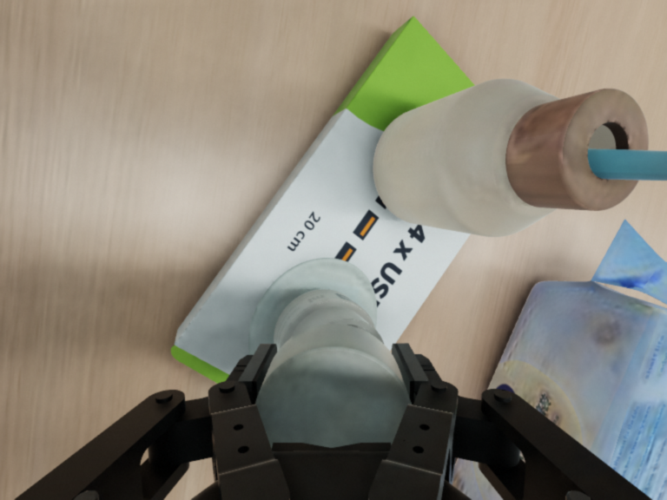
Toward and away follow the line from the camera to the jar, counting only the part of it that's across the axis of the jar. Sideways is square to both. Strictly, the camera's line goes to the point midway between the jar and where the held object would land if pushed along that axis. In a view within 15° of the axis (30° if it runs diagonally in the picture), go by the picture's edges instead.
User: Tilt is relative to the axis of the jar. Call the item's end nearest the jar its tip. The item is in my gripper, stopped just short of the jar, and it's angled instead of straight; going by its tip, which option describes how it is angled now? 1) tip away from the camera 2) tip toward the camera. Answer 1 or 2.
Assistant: 1
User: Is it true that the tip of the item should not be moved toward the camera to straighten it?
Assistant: No
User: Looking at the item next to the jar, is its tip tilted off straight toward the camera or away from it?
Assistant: Its tip is tilted off away from the camera.
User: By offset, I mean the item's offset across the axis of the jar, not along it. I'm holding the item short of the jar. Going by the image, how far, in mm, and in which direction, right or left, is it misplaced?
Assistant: 8.8 mm, left
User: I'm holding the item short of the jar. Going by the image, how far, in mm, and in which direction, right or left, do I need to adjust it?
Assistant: 8.8 mm, right
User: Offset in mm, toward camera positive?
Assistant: 8.1 mm
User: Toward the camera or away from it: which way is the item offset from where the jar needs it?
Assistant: Toward
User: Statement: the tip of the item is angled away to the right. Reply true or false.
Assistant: true
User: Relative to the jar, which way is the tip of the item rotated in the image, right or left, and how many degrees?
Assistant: Right, 15 degrees
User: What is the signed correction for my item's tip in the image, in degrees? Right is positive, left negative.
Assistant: -15°
